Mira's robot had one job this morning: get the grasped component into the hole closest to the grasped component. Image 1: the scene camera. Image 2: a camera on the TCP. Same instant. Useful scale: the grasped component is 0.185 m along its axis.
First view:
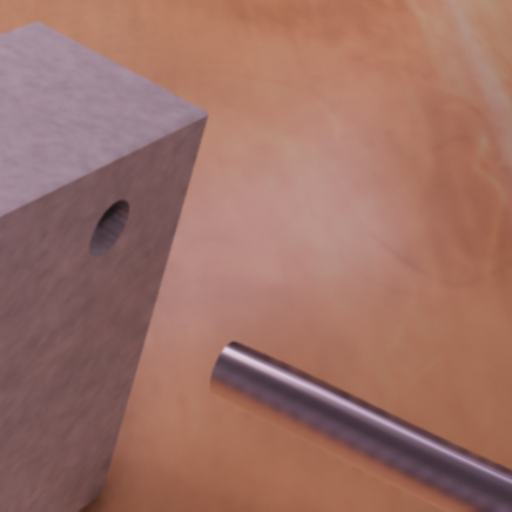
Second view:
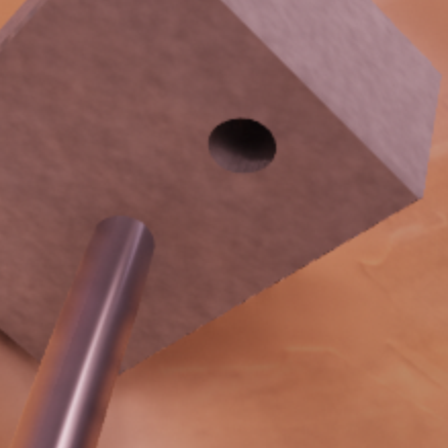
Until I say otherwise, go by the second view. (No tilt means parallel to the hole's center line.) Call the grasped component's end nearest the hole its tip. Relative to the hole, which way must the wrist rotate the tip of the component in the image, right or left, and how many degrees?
Right, 5 degrees
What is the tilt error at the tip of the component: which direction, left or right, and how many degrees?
Left, 5°
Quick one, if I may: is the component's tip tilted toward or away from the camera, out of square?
Away
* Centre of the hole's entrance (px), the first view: (109, 228)
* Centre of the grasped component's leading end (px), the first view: (224, 367)
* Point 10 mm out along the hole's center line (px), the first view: (165, 261)
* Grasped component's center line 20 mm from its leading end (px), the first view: (356, 427)
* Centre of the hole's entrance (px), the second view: (241, 146)
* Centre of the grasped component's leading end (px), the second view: (123, 241)
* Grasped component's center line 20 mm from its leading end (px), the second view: (90, 349)
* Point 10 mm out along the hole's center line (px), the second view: (226, 187)
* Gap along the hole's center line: 27.0 mm
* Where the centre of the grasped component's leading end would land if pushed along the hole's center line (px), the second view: (177, 124)
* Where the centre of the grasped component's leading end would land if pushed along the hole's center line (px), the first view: (68, 273)
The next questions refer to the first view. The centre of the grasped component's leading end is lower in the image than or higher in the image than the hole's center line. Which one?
Lower
